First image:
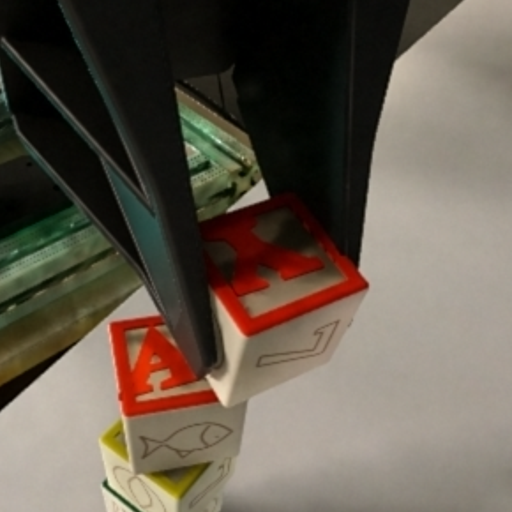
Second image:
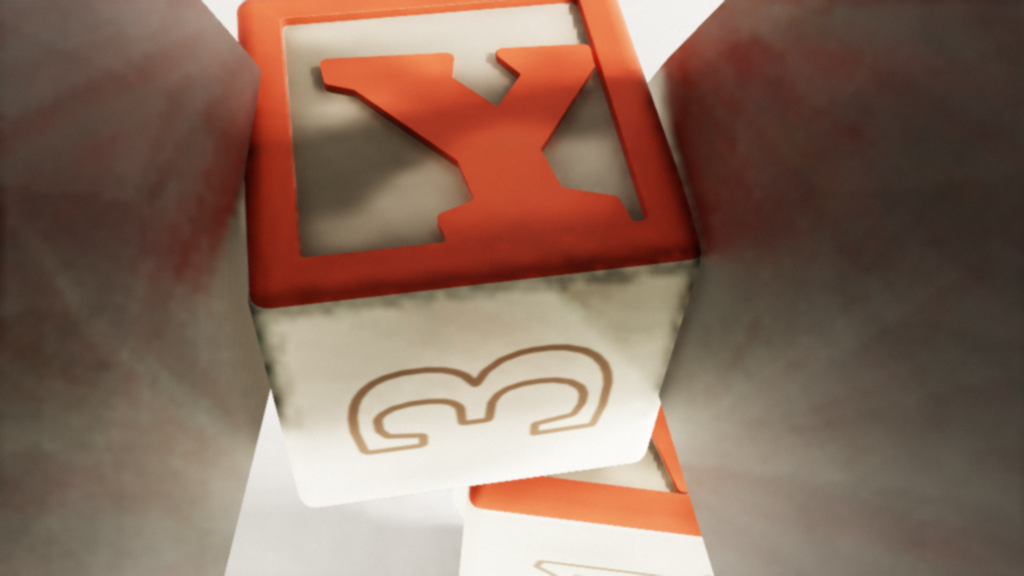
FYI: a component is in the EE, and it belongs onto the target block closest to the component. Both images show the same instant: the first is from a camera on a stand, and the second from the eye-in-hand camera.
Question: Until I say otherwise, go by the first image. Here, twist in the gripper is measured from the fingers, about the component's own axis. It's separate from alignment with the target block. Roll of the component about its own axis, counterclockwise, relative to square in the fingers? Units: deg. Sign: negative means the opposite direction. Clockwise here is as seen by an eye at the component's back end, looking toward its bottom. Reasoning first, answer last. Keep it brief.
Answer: Across its bottom, its midline runs from [194, 360] to [298, 317]
Square in the fingers, that would run from [191, 354] to [301, 323]
So it's rolled about 7° counterclockwise
Answer: +7
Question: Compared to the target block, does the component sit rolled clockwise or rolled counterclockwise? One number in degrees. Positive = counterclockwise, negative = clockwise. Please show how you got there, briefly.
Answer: Across its bottom, its midline runs from [194, 360] to [298, 317]
Matched to the target block, that would run from [188, 346] to [305, 331]
So it's rolled about 16° counterclockwise
Answer: +16
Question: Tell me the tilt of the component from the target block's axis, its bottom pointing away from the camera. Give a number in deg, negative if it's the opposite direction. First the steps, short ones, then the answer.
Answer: Bottom at [247, 338]
30 mm back along its center line: [270, 256]
If it were straight, that would be at [261, 244]
The difference has a component of 10.4 px toward the camera
At about 3.28 px/mm, that's 10.4 / 3.28 = 3.2 mm
Its back end leans asin(3.2 / 30) = 6° that way, so its bottom points away from the camera
Answer: +6
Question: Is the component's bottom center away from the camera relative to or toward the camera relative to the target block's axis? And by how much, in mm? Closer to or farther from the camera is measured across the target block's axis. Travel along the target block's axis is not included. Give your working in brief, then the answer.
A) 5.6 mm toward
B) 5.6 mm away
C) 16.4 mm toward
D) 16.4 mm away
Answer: The first image: bottom at [247, 338], target block at [175, 356]
The second image: bottom at [453, 344], target block at [645, 375]
Let g be the gap along the axis, d the offset away from the first image's camera, and s the offset to the right in the first image
s ≈ 17.6 mm
In the first image it looks 4.2 mm out along the axis: 0.62 g + 0.78 d - 0.08 s = 4.2
In the second image it looks -4.1 mm out along the axis: 0.45 g - 0.89 d = -4.1
Solving: g = 2.0 mm, d = 5.6 mm
Answer: B
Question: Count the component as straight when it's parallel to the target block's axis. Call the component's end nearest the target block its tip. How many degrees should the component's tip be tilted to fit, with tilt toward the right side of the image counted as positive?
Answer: 4°
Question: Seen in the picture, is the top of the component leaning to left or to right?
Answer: right
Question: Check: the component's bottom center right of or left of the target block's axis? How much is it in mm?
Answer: 17.6 mm right
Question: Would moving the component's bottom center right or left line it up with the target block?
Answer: Left
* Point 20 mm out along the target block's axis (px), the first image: [174, 299]
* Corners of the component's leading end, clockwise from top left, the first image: [166, 314], [267, 276], [331, 363], [224, 411]
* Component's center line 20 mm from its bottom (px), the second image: [453, 206]
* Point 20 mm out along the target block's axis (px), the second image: [687, 270]
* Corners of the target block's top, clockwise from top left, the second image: [506, 220], [802, 260], [806, 553], [464, 506]
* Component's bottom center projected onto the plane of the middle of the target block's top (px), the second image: [453, 354]
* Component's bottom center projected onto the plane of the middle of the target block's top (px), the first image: [247, 343]
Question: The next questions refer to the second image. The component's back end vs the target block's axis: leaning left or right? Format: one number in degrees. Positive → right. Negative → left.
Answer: -2
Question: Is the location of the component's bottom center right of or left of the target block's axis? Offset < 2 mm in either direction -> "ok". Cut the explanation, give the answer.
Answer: Left
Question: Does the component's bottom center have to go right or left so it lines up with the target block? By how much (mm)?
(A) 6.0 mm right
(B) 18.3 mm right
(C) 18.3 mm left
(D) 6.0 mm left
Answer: B
